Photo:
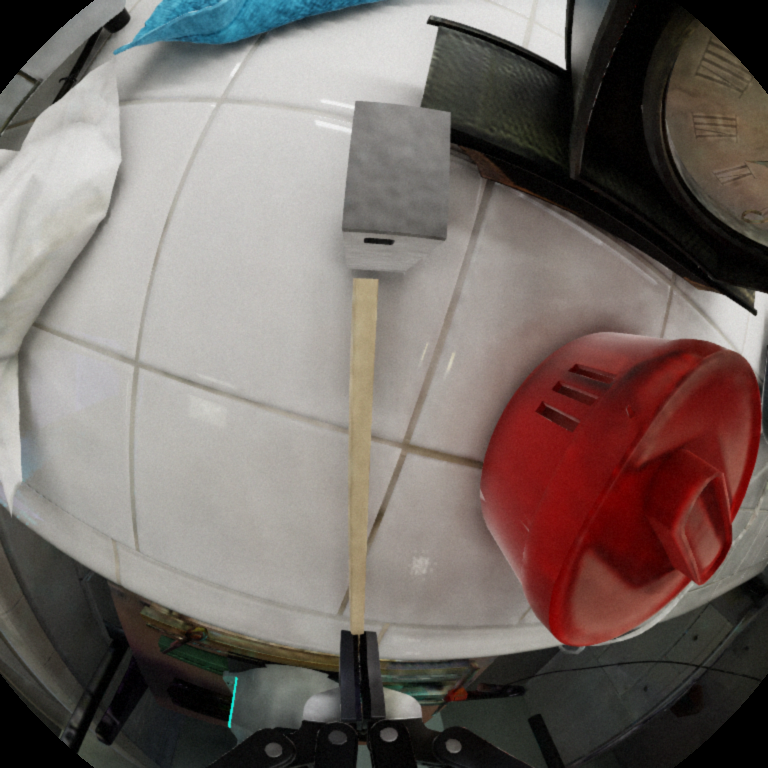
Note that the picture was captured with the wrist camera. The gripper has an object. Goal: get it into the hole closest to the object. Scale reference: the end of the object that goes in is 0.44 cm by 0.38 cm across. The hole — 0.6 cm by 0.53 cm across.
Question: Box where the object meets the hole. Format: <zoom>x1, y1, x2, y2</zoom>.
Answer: <zoom>190, 140, 460, 410</zoom>
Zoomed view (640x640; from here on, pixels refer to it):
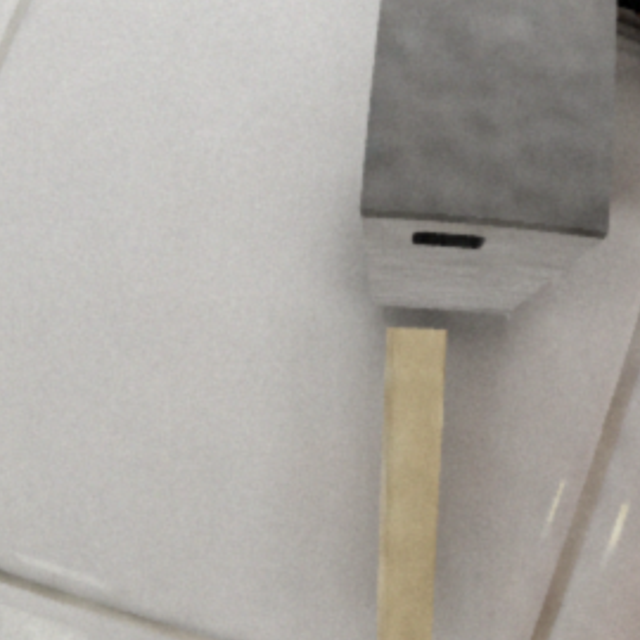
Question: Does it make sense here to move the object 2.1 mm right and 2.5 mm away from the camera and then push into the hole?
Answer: No. Swing the object's back end 6.9° toward the camera, pivoting on its leading end. Roll it 10.2° counterclockwise, as seen from its back end. Then make that move, and push it straight in.
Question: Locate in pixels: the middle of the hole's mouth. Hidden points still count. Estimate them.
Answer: (448, 240)
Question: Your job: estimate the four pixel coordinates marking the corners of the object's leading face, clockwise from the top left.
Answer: (385, 327), (437, 329), (449, 330), (393, 328)
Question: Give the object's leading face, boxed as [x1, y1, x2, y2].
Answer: [385, 327, 449, 330]
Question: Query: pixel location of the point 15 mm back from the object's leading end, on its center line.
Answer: (408, 509)
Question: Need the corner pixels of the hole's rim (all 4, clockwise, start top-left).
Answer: (413, 230), (487, 236), (479, 249), (411, 244)
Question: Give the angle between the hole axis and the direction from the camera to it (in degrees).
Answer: 77.6°
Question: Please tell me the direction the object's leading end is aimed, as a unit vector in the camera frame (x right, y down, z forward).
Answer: [0.06, -0.94, -0.33]
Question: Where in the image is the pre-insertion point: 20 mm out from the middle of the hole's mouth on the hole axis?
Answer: (432, 475)
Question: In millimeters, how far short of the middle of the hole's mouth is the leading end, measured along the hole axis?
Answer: 8.0 mm
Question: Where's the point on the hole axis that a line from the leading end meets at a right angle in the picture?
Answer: (441, 333)
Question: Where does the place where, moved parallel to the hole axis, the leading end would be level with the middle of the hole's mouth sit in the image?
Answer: (423, 232)
